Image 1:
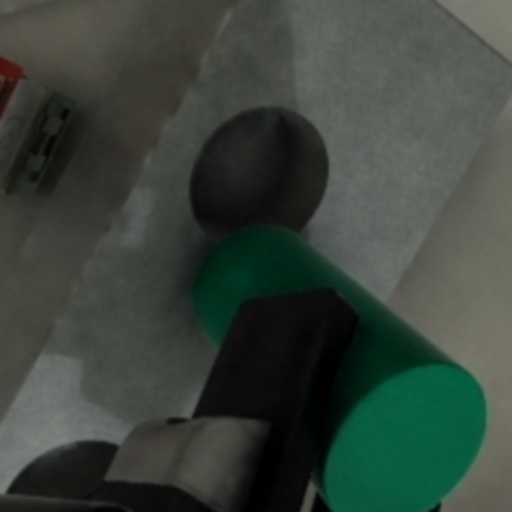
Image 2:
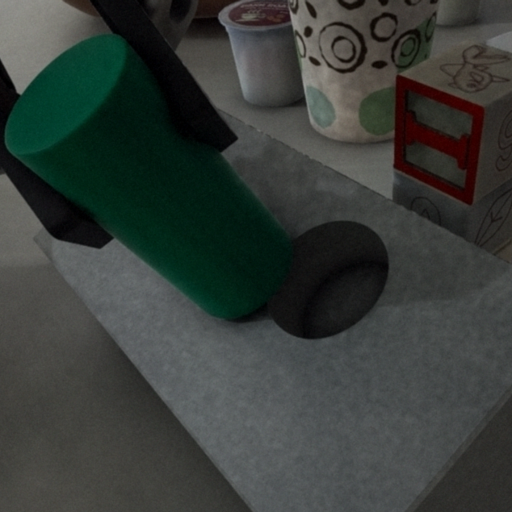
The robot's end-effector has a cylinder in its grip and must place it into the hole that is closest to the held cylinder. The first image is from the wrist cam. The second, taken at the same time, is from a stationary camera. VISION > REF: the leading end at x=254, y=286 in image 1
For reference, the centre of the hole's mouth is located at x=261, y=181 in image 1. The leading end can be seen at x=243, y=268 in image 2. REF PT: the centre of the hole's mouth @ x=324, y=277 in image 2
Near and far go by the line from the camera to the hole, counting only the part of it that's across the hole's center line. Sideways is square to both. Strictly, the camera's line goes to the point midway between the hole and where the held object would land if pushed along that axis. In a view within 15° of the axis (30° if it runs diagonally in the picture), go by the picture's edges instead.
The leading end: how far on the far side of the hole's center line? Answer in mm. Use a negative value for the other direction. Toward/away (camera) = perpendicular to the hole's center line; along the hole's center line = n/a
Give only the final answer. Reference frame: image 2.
19
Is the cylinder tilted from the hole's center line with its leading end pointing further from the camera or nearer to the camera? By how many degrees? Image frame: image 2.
nearer, 1°
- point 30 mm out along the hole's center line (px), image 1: x=330, y=231
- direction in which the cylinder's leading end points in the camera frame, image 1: [-0.41, -0.34, 0.85]
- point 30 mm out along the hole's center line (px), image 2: x=257, y=200
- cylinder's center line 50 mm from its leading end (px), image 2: x=101, y=128
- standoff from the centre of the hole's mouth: 2 mm
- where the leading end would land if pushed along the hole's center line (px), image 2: x=247, y=272
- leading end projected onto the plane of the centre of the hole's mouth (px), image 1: x=251, y=282
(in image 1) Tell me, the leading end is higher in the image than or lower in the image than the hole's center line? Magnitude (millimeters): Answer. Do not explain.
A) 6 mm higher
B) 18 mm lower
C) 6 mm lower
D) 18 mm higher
B
